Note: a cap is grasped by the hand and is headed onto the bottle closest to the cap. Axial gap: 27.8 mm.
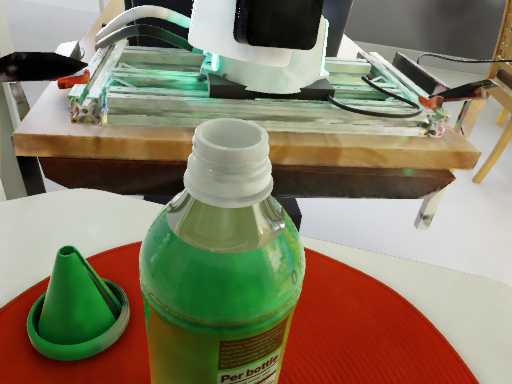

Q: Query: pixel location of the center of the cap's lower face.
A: [238, 54]

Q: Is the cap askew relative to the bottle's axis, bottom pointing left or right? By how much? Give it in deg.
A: left, 8°

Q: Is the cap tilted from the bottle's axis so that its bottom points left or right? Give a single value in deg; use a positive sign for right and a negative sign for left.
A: -8

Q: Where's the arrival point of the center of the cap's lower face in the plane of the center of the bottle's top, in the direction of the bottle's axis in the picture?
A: [232, 138]

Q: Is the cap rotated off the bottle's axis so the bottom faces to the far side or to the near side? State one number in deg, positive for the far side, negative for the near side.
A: -11

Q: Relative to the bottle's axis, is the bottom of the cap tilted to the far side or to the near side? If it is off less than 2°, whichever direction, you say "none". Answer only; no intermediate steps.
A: near side

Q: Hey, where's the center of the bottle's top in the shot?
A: [231, 133]

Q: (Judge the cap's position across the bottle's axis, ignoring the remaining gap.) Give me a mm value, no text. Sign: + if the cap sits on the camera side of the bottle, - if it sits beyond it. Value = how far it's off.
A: 4.2
